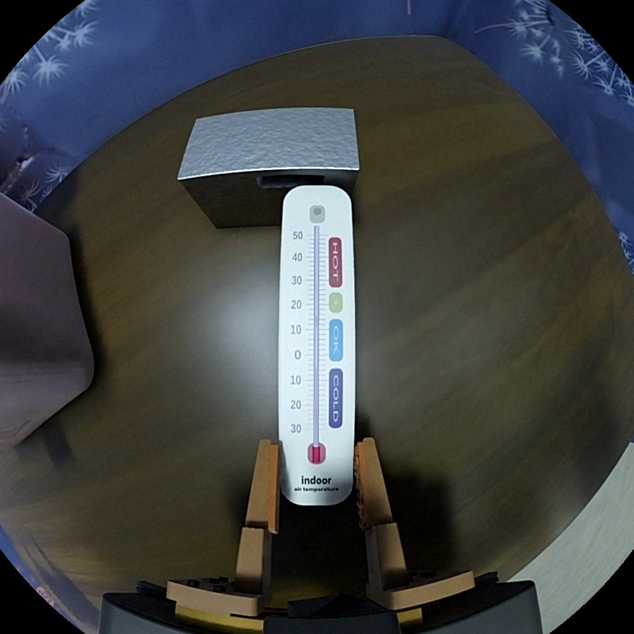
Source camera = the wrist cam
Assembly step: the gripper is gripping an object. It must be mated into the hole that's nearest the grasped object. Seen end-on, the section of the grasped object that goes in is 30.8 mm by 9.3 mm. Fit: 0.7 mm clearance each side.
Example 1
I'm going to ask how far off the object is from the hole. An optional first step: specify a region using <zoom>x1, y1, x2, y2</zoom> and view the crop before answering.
<zoom>170, 150, 460, 440</zoom>
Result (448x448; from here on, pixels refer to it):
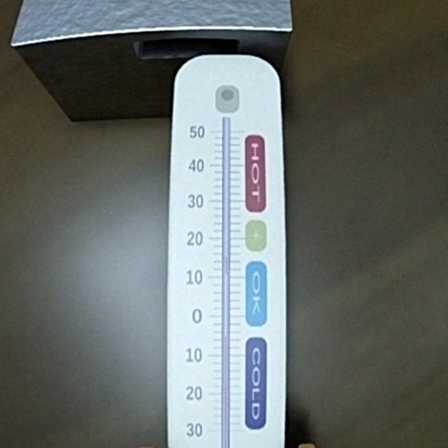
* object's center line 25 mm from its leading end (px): (227, 133)
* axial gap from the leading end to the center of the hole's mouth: 3 mm
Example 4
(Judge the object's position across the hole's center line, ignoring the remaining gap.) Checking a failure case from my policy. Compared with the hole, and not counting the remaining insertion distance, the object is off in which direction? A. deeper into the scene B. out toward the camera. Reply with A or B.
A
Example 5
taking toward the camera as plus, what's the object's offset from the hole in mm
-3 mm
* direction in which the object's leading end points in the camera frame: [0.00, -0.99, 0.12]
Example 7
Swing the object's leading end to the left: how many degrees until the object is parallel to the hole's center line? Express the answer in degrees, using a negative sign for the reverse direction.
0
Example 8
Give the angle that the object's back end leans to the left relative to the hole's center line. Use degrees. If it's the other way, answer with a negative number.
0
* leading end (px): (227, 61)
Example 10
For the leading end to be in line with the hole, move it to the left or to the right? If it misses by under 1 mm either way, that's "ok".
left
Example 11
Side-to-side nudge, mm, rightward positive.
-12 mm
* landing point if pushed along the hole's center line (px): (227, 54)
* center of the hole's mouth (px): (187, 47)
